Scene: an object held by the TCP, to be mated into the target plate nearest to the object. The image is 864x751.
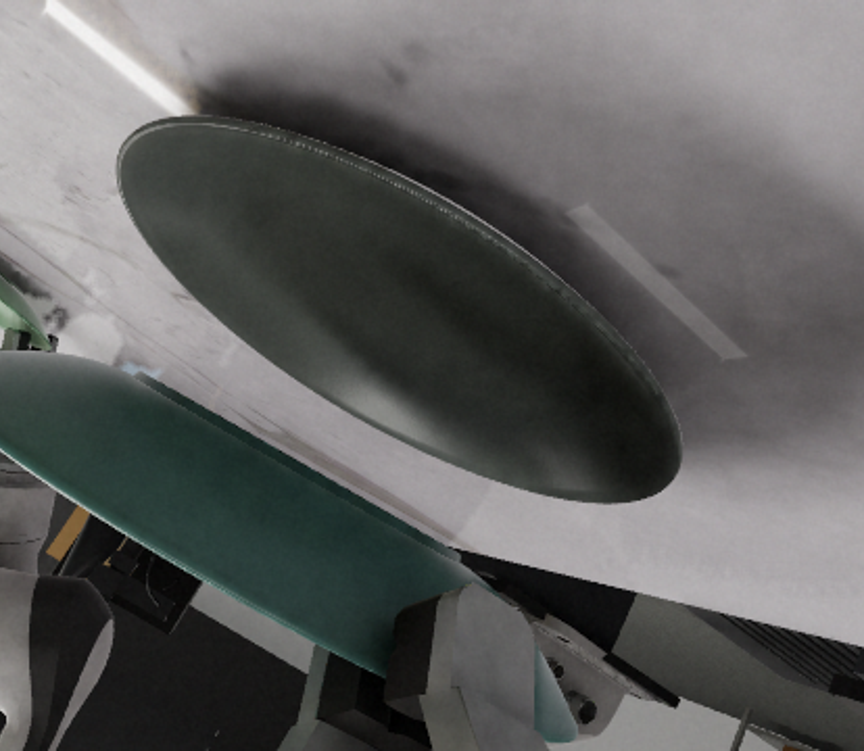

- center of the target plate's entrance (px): (376, 346)
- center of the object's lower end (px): (300, 462)
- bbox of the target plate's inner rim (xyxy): [125, 129, 666, 498]
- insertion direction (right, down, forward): [0.50, -0.82, 0.28]
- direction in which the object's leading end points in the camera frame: [0.49, -0.86, 0.12]
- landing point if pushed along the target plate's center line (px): (381, 327)
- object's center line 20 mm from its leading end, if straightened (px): (260, 528)
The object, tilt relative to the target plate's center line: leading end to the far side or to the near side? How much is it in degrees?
near side, 9°
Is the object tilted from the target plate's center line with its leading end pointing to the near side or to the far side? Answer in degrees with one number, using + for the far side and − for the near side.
-9
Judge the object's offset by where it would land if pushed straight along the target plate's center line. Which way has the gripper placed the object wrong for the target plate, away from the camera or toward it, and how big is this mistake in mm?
Toward the camera, 16 mm.
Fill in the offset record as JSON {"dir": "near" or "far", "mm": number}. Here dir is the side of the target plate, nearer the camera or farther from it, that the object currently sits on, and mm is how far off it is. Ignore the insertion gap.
{"dir": "near", "mm": 16}
